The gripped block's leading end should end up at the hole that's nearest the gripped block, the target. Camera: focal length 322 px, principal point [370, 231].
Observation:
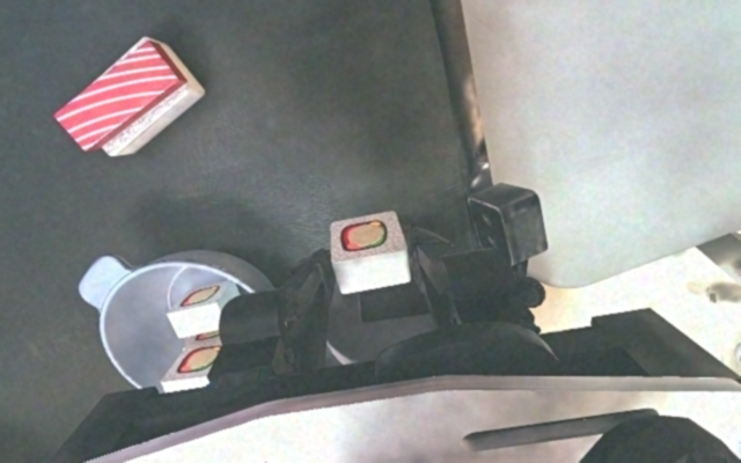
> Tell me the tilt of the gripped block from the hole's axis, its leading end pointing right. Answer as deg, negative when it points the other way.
2

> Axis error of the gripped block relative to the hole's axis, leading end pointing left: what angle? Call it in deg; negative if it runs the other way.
-2

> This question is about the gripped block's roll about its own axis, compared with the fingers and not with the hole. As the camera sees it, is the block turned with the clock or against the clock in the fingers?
against

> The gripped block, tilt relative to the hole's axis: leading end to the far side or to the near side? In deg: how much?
near side, 14°

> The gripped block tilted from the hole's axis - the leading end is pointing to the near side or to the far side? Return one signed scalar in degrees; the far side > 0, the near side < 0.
-14

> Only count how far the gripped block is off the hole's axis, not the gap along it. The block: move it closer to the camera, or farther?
Closer

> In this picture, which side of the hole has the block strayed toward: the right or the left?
It has strayed toward the left.

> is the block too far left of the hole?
yes
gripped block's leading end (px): [372, 265]
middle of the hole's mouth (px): [392, 285]
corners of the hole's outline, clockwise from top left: [354, 261], [421, 252], [436, 312], [359, 323]
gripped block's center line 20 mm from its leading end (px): [366, 236]
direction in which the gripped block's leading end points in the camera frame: [0.16, 0.81, 0.57]
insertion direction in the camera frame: [0.11, 0.65, 0.75]
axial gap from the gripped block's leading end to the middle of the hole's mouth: 15.6 mm
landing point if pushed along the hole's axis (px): [375, 280]
